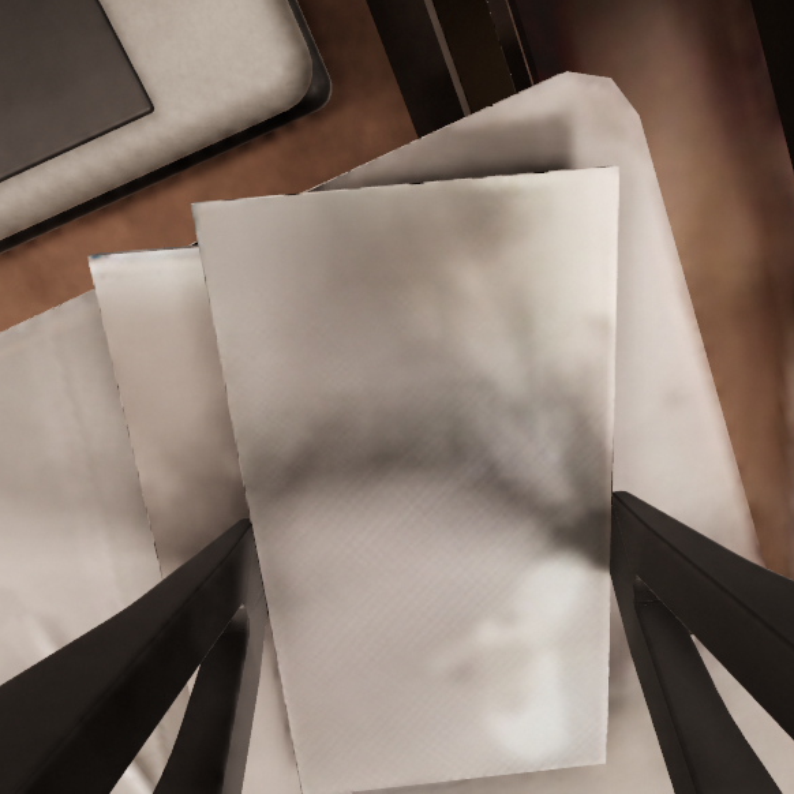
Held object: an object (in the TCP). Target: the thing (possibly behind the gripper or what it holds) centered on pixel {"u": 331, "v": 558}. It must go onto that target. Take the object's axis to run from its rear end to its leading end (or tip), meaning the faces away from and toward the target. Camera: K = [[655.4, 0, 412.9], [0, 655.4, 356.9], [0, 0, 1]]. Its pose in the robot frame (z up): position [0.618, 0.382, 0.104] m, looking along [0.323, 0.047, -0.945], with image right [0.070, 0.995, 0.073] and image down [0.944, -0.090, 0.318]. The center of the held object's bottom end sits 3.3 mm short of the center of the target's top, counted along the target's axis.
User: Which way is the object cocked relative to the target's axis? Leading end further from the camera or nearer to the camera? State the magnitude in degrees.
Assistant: 0°

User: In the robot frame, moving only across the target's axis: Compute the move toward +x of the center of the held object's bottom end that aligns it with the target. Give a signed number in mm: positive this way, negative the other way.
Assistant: 7.2

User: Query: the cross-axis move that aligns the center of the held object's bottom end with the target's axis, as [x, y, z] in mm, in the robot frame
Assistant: [7.2, -18.6, 0.0]

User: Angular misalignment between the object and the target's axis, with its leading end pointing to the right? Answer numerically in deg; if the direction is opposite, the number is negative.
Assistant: 1

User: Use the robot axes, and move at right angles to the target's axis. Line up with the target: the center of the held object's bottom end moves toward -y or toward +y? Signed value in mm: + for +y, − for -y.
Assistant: -18.6

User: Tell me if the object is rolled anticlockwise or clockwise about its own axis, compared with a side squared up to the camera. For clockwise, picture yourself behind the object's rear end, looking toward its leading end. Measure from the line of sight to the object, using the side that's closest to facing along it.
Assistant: Clockwise

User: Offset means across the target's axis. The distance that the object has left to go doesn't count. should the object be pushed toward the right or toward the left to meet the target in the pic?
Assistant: toward the left

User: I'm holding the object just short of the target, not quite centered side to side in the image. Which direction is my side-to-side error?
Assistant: Rightward.

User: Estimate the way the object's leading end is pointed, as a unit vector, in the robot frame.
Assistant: [0.00, 0.02, -1.00]

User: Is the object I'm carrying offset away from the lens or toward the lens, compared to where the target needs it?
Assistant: It's offset toward the lens.

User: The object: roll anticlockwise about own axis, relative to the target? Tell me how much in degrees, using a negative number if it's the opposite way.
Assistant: 1

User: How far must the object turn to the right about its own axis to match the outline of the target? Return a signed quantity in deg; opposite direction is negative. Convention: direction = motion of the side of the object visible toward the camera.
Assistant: 1

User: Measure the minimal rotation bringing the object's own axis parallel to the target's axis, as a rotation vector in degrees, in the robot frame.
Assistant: [-1, 0, 0]
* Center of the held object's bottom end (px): x=433, y=523
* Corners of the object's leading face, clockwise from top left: x=195, y=202, x=613, y=165, x=602, y=750, x=303, y=784
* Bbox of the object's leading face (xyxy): [195, 165, 613, 784]
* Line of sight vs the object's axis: 33°
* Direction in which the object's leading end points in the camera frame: [-0.06, -0.32, 0.94]
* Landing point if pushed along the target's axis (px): x=432, y=513
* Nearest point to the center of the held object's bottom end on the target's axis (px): x=330, y=569
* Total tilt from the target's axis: 1°
